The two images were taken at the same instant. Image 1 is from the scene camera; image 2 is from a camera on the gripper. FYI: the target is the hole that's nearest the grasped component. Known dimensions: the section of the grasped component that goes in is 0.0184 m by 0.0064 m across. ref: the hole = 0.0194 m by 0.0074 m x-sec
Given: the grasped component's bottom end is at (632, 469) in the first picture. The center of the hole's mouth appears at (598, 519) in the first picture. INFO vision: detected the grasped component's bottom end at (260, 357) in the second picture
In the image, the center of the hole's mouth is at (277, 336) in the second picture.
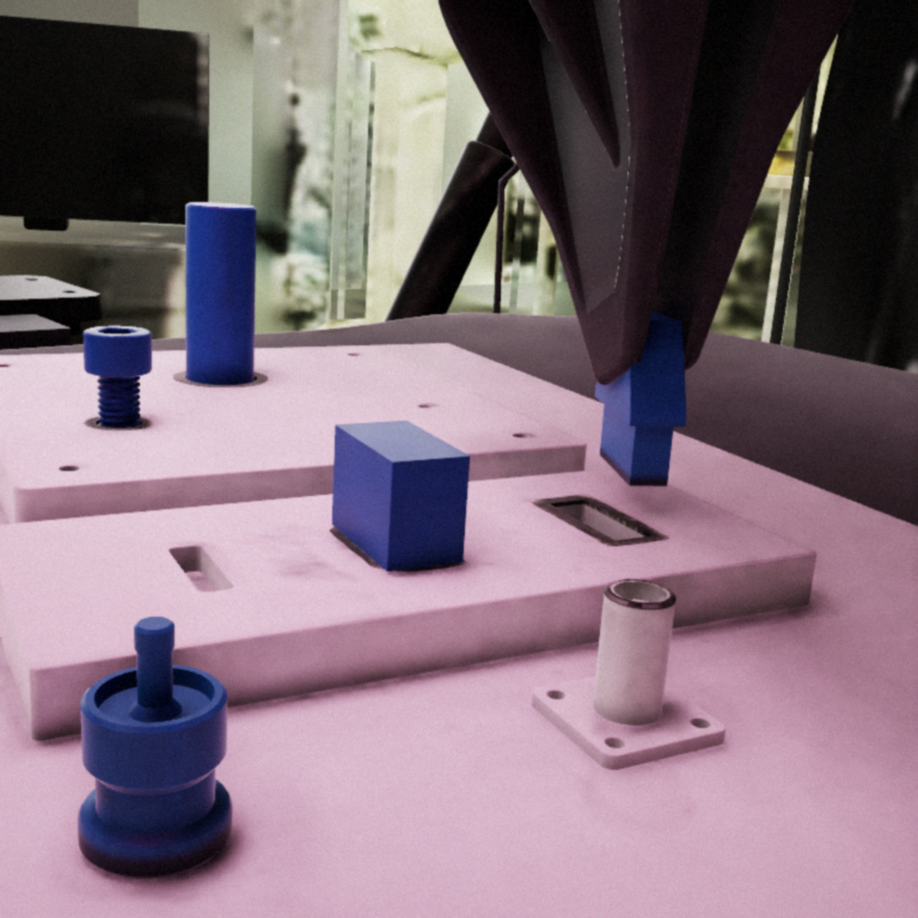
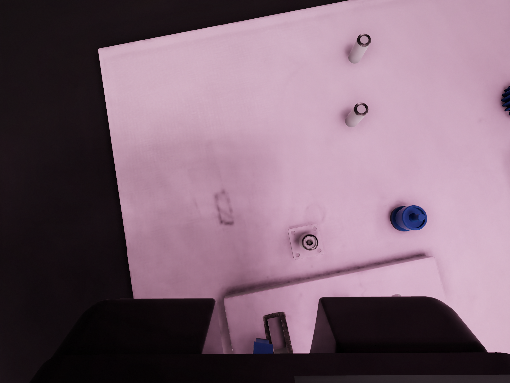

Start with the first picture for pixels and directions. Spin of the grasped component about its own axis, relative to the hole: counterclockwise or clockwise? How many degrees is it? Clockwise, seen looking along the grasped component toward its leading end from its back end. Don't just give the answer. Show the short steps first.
Across its leading end, its midline runs from (613, 469) to (650, 469)
Matched to the hole, that would run from (616, 471) to (647, 468)
So it's rolled about 19° clockwise
Answer: clockwise, 19 degrees

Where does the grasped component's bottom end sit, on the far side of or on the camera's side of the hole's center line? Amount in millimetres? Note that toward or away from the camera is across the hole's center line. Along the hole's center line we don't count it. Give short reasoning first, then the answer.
The first picture: leading end at (632, 469), hole at (598, 519)
The second picture: leading end at (260, 357), hole at (277, 336)
Let g be the gap along the axis, d the offset away from the first picture's camera, and s the offset to the right in the first picture
s ≈ 4.6 mm
In the first picture it looks 9.0 mm out along the axis: 0.95 g + 0.31 d = 9.0
In the second picture it looks 8.2 mm out along the axis: 0.3 g + 0.78 d - 0.56 s = 8.2
Solving: g = 5.7 mm, d = 11.6 mm
Answer: far side, 11.6 mm
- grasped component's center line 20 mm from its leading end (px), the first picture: (643, 354)
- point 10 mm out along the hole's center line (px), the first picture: (604, 460)
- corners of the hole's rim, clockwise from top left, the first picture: (548, 503), (584, 499), (653, 535), (614, 540)
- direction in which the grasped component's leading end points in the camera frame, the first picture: [-0.05, 0.96, 0.27]
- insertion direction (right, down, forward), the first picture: [-0.06, 0.96, 0.27]
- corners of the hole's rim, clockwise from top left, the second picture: (267, 318), (280, 316), (288, 354), (274, 356)
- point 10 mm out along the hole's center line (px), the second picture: (278, 342)
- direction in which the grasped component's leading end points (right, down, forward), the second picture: [0.00, 0.13, 0.99]
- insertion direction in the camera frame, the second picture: [0.01, 0.12, 0.99]
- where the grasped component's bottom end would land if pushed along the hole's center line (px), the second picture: (260, 353)
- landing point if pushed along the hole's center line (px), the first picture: (628, 501)

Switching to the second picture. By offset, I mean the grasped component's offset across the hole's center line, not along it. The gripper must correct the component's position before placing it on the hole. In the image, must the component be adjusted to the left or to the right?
To the right

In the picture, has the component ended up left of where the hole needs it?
Yes
